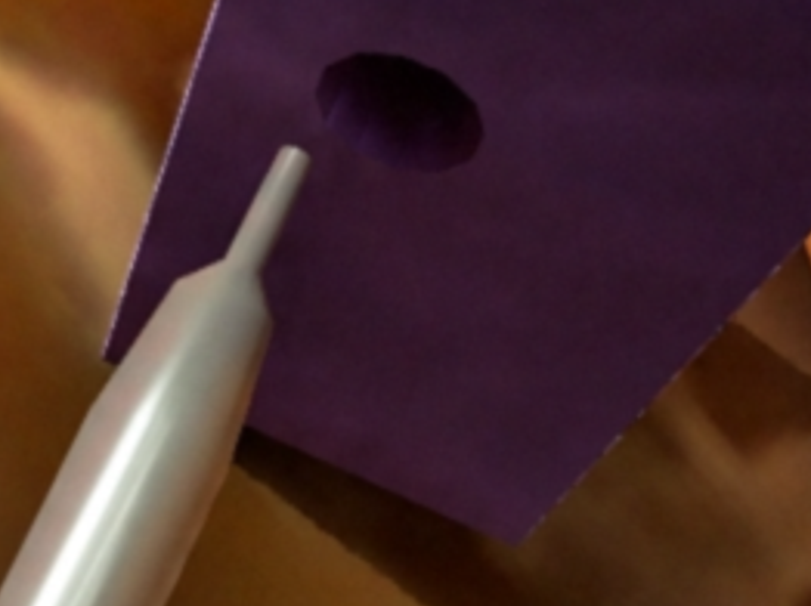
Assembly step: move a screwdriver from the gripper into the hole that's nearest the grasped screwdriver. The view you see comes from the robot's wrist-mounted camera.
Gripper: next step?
Swing the screwdriver's tail end 10 deg nearer to the camera, pivoting on its leading end. Shift the screwdriver 3.3 mm to the right and 2.7 mm nearer to the camera. Then guide it straight in.
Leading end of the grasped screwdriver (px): x=296, y=156
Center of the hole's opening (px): x=398, y=114
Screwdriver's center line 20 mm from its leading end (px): x=107, y=549
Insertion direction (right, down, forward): [0.42, -0.81, 0.41]
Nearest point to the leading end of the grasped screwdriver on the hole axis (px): x=381, y=152
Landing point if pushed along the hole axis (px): x=314, y=119
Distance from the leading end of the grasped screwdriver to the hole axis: 4.3 mm
